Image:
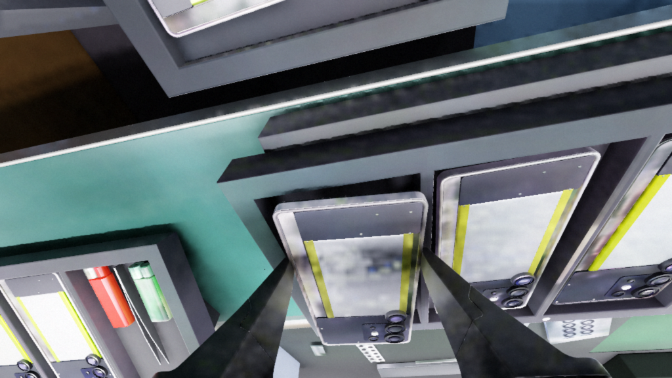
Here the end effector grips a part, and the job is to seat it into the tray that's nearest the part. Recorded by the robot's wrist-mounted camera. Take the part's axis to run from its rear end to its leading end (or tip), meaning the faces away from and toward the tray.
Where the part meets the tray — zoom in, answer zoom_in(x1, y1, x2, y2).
zoom_in(170, 28, 520, 378)
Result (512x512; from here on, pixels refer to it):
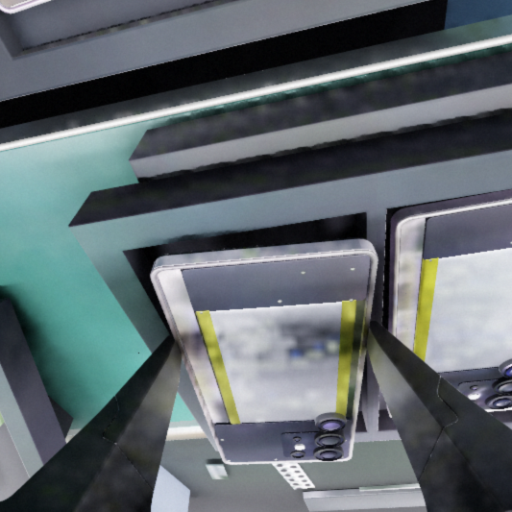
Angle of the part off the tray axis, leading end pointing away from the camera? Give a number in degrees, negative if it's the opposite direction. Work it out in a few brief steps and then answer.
If it were straight, the part would be seen about 61° from end-on
It's seen about 59° from end-on
Its rear end leans 61 - 59 = 2° closer to the camera, so its leading end points farther from the camera
Answer: 2
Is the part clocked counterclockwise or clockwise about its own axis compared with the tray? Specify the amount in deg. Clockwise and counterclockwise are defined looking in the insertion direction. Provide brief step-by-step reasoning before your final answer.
Across its leading end, its midline runs from (199, 382) to (356, 374)
Matched to the tray, that would run from (201, 386) to (356, 370)
So it's rolled about 5° clockwise
Answer: 5 deg clockwise
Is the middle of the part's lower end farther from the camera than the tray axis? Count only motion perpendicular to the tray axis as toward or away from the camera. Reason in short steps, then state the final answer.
Leading end at (276, 378), tray at (276, 365)
Gap along the axis ≈ 9.7 mm
Pushed straight in, it lands at (275, 361)
Its miss has a component of 4.1 px closer to the camera
Scale that way ≈ 1.08 px/mm
Offset = 4.1 / 1.08 = 3.8 mm
Answer: No
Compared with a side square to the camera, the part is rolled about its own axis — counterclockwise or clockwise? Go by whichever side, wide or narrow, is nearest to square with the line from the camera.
Counterclockwise
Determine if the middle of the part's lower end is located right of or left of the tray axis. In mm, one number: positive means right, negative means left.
-0.2
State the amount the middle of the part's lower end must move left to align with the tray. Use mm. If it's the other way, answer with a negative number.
-0.2
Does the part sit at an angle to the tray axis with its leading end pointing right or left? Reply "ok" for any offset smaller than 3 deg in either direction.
ok
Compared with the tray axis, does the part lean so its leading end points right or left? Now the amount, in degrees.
0 deg
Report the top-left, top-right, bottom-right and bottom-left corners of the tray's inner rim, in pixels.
(120, 250), (367, 211), (368, 432), (230, 441)
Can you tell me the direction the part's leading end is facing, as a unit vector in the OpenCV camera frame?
[0.02, -0.60, 0.80]
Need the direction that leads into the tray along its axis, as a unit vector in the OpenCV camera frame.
[0.02, -0.62, 0.78]
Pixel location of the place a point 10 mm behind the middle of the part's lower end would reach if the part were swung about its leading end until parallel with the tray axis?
(277, 399)
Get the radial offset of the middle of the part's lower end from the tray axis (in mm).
3.8
